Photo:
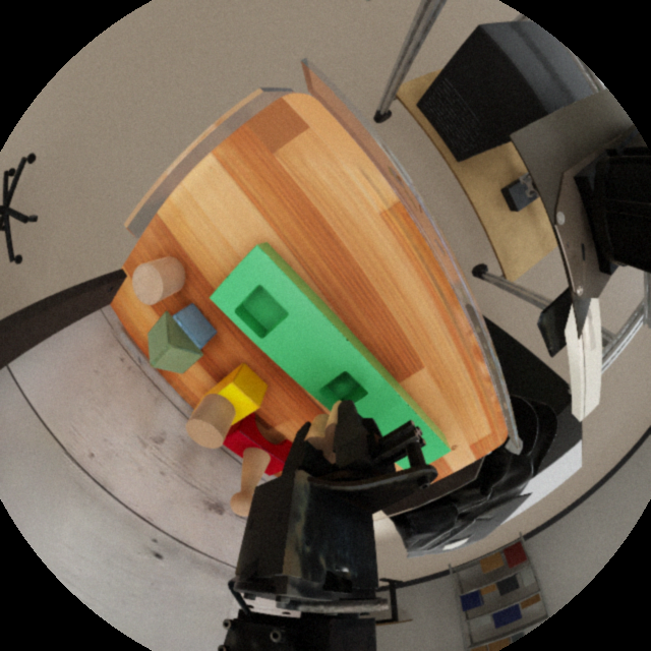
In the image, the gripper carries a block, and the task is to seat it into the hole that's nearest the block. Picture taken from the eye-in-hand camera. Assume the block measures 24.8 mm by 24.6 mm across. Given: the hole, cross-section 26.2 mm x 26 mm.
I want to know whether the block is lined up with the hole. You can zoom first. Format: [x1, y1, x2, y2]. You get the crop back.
[270, 330, 400, 460]
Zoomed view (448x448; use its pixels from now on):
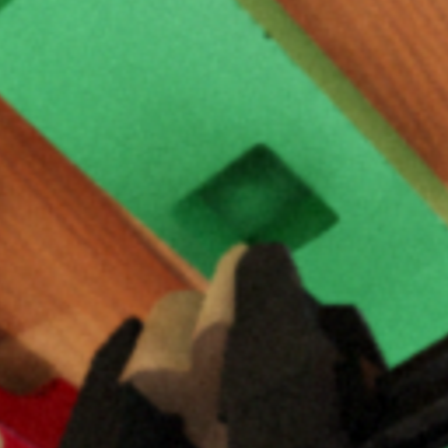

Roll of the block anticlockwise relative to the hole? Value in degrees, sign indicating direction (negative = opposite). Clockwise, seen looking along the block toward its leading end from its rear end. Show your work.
Across its leading end, its midline runs from (194, 272) to (279, 359)
Matched to the hole, that would run from (195, 271) to (278, 360)
So it's rolled about 2° anticlockwise
Final answer: +2

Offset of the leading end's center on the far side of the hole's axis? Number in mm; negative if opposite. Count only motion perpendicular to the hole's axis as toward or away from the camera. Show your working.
Leading end at (237, 317), hole at (253, 215)
Gap along the axis ≈ 21.4 mm
Pushed straight in, it lands at (237, 246)
Its miss has a component of 30.6 px further from the camera
Scale that way ≈ 3.78 px/mm
Offset = 30.6 / 3.78 = 8.1 mm
Final answer: +8.1

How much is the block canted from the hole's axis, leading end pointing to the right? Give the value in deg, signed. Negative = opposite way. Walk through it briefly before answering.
Leading end at (237, 317)
20 mm back along its center line: (220, 381)
If it were straight, that would be at (238, 396)
The difference has a component of 18.0 px to the left
At about 5.91 px/mm, that's 18.0 / 5.91 = 3.0 mm
Its rear end leans asin(3.0 / 20) = 9° that way, so its leading end points to the right
Final answer: +9

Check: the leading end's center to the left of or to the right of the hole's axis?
Left

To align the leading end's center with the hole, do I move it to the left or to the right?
Right

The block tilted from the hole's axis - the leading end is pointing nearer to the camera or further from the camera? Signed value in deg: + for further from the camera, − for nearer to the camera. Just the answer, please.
+10

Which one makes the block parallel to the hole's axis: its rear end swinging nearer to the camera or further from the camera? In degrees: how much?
10° further

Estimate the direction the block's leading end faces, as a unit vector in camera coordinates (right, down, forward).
[0.19, -0.21, 0.96]
